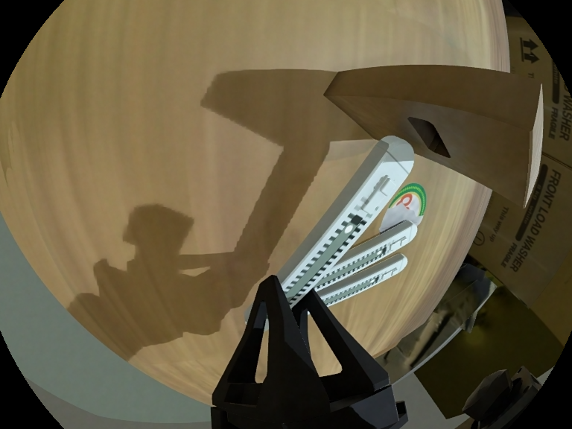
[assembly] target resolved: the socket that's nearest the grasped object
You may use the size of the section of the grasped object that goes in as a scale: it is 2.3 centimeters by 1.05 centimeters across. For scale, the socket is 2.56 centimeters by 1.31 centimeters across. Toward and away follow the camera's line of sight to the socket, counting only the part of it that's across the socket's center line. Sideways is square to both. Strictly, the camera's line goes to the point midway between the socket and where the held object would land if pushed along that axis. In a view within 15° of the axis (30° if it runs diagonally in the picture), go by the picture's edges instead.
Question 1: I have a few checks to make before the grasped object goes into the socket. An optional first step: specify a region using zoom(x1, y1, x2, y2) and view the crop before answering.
zoom(260, 50, 510, 300)
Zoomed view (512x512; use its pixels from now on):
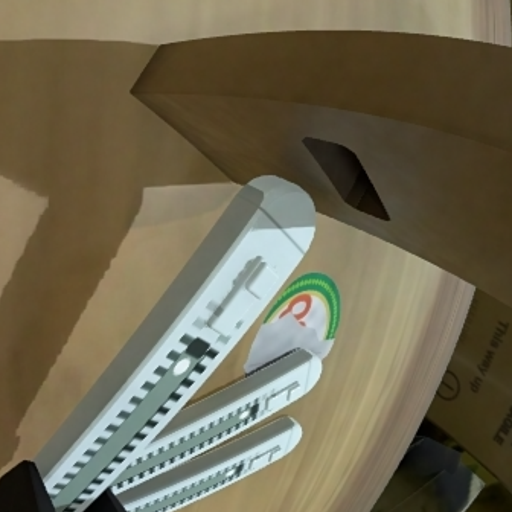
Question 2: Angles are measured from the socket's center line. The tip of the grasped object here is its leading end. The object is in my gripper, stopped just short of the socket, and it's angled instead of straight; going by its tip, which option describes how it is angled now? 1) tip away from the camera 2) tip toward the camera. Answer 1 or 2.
2
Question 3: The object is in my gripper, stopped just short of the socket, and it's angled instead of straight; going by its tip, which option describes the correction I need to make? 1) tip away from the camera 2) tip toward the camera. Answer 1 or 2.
1
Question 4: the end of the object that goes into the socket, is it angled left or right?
right
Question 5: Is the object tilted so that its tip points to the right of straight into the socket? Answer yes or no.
yes
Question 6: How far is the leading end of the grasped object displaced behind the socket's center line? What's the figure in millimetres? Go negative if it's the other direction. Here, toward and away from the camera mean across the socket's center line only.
16.4
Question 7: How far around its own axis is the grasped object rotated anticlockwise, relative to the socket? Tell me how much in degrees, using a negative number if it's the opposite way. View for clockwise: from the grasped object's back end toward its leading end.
1
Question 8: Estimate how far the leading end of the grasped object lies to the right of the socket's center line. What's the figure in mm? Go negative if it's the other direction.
-9.0
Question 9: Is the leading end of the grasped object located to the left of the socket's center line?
yes
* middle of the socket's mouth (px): x=349, y=180
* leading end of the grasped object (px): x=297, y=188
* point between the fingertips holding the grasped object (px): x=52, y=478
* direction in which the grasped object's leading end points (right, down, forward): [0.54, -0.76, -0.36]
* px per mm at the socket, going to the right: 5.0
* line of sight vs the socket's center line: 68 degrees
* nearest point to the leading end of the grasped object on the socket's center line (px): x=344, y=190
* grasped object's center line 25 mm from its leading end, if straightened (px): x=244, y=275
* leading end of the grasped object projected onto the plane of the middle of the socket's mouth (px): x=302, y=180
